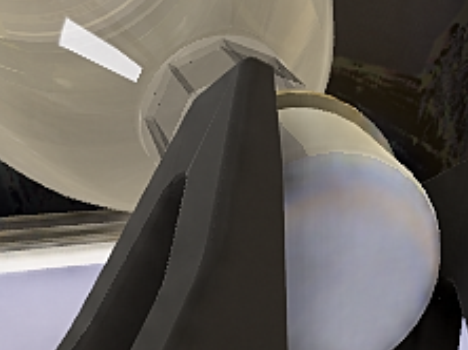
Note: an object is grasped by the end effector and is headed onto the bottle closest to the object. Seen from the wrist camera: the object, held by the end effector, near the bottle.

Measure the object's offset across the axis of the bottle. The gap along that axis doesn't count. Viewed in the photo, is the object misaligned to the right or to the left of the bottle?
Left

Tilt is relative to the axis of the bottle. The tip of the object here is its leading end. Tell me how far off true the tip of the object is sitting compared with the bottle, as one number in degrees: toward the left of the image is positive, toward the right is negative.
-3°

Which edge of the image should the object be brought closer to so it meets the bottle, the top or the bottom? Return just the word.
bottom

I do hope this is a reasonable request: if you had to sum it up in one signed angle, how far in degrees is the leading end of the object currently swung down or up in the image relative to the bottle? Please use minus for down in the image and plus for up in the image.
-3°
